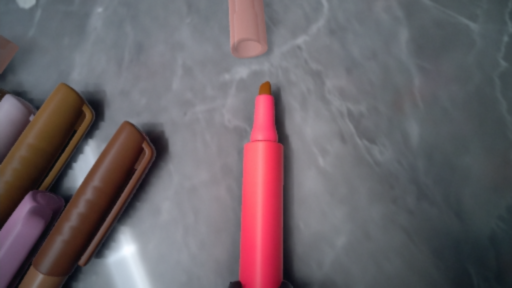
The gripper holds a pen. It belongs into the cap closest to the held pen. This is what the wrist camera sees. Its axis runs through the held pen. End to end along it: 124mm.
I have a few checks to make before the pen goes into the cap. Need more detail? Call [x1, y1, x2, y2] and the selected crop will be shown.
[160, 0, 330, 170]
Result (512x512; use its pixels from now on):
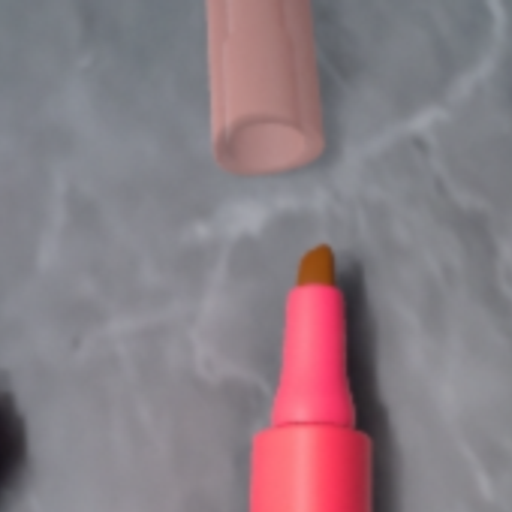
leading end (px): [320, 243]
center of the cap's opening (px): [265, 147]
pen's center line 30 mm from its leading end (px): [315, 463]
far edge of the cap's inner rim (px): [268, 168]
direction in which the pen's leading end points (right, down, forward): [0.03, -0.98, 0.19]
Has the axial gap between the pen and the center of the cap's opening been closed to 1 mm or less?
no
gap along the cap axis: 15 mm
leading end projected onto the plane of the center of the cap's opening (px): [311, 144]
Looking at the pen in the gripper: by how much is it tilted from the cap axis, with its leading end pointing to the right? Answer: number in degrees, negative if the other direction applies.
5.5
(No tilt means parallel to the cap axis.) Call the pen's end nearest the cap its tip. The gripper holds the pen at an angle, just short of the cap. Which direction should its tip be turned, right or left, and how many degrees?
Left, 5.5 degrees
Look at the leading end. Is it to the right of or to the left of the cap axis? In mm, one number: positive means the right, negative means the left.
6
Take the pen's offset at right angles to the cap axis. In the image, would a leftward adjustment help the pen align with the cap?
Yes
